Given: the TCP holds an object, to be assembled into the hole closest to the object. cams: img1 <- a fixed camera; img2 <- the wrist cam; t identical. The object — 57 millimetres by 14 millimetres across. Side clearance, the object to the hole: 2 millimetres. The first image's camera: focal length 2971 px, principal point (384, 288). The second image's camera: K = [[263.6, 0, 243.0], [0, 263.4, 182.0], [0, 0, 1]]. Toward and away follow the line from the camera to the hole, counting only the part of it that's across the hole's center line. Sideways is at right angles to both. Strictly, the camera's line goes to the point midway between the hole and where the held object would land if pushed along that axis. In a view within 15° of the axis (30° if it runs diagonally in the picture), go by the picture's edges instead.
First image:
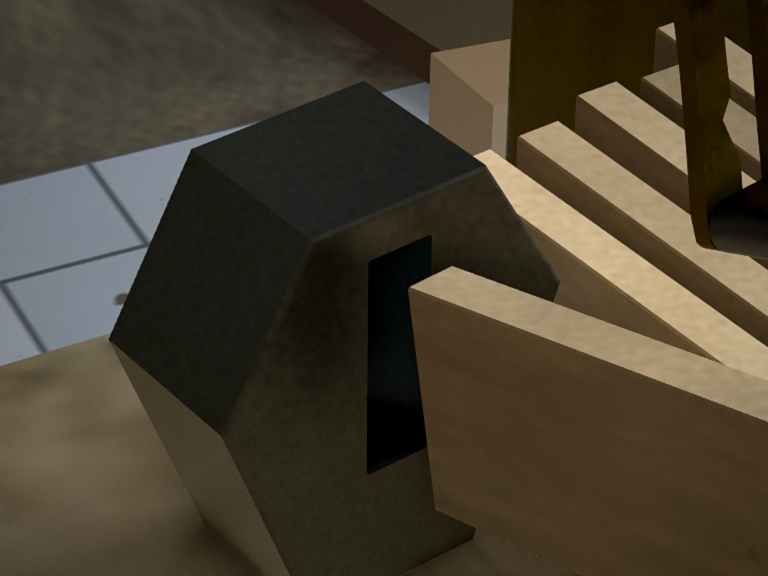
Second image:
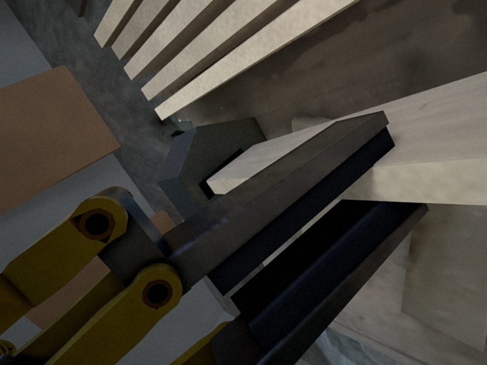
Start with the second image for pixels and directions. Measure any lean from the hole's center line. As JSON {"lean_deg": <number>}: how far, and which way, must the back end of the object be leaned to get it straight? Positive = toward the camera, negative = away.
{"lean_deg": -13}
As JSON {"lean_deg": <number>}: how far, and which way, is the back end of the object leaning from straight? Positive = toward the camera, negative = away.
{"lean_deg": 13}
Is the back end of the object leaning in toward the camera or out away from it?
toward
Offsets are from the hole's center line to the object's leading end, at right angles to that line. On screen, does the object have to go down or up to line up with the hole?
Down
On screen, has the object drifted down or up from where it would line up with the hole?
Up
